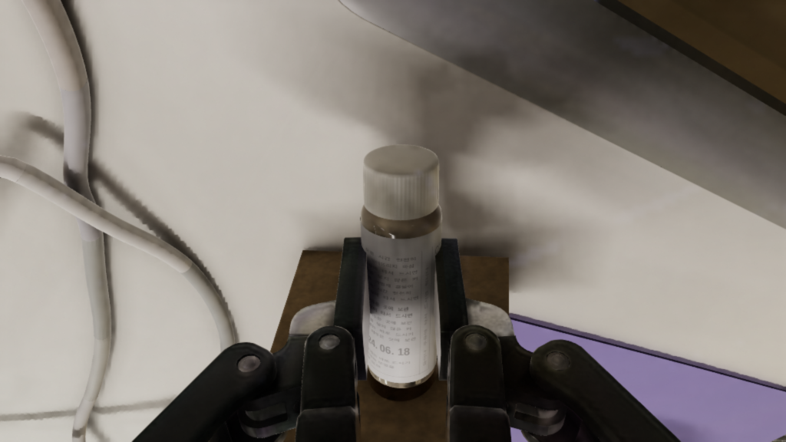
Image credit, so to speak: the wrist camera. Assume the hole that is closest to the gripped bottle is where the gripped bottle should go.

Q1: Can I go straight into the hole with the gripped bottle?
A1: No. Swing the gripped bottle's tail end 7 degrees to the left and 14 degrees nearer to the camera, pivoting on its leading end. Shift the gripped bottle 1.9 mm further from the camera. Then push it straight in.

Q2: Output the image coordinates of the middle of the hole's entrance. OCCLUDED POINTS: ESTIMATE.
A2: (401, 367)

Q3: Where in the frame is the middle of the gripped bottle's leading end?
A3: (401, 364)

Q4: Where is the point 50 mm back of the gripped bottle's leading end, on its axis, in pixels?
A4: (401, 243)

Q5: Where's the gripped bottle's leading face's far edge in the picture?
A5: (396, 341)

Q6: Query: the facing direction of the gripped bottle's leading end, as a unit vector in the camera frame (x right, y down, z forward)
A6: [0.01, 0.86, 0.51]

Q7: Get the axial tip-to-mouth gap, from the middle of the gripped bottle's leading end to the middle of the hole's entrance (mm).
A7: 5.0 mm

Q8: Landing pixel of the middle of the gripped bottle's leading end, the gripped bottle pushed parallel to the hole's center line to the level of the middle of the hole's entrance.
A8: (402, 372)
